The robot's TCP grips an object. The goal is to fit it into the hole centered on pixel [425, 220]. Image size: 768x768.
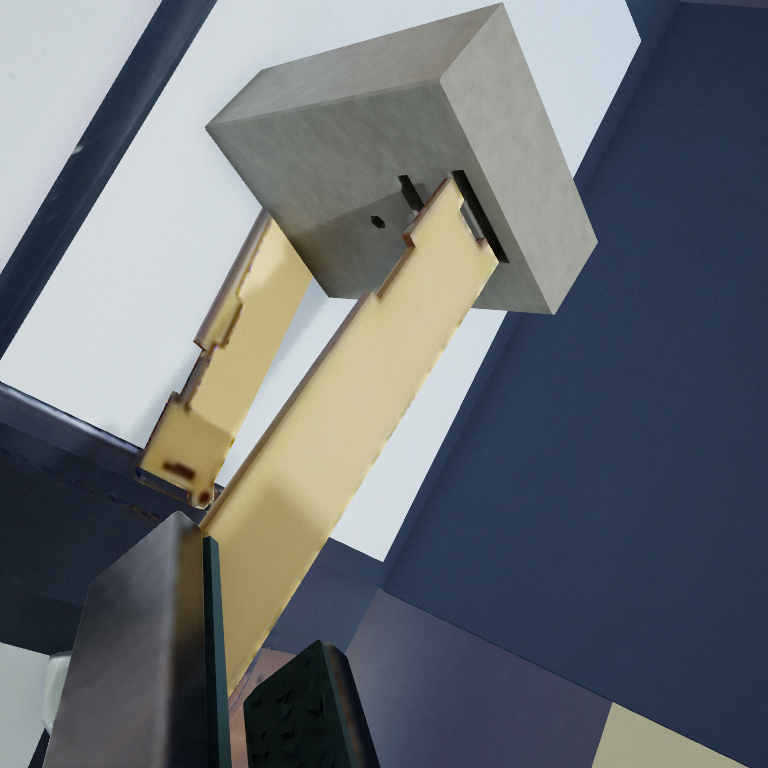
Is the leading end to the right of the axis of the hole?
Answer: Yes

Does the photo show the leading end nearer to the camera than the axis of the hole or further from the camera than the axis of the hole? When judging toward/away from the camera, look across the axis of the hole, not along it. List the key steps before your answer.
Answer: Leading end at [473, 221], hole at [425, 220]
Gap along the axis ≈ 3.7 mm
Pushed straight in, it lands at [480, 210]
Its miss has a component of 40.9 px nearer to the camera
Scale that way ≈ 2.54 px/mm
Offset = 40.9 / 2.54 = 16.1 mm
So: Nearer

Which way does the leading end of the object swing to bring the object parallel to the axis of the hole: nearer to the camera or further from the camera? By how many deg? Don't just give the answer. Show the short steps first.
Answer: If it were straight, the object would be seen about 53° from end-on
It's seen about 52° from end-on
Its tail end leans 53 - 52 = 1° nearer to the camera, so its leading end points further from the camera
So: Nearer, 1 degree

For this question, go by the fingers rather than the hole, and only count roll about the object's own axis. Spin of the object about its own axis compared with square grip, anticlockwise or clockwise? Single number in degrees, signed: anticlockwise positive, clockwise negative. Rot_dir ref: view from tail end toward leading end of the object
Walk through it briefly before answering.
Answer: Across its leading end, its midline runs from [448, 177] to [495, 261]
Square in the fingers, that would run from [440, 179] to [503, 260]
So it's rolled about 11° clockwise
So: -11

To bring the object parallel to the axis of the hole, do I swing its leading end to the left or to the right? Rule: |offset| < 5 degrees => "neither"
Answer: neither

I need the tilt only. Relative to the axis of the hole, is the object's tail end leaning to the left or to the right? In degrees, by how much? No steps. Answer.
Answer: Right, 1 degree

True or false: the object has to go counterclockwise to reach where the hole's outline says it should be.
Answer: False.

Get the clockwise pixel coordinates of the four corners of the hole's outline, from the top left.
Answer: [392, 176], [407, 174], [456, 262], [441, 261]

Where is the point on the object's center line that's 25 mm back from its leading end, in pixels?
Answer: [420, 300]

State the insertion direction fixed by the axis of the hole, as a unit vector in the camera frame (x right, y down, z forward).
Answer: [0.52, -0.76, 0.39]

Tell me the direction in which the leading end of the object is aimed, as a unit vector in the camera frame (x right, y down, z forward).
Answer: [0.50, -0.77, 0.40]

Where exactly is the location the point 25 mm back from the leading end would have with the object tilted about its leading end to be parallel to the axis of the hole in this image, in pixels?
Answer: [417, 299]

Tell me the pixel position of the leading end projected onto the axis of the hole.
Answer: [418, 230]
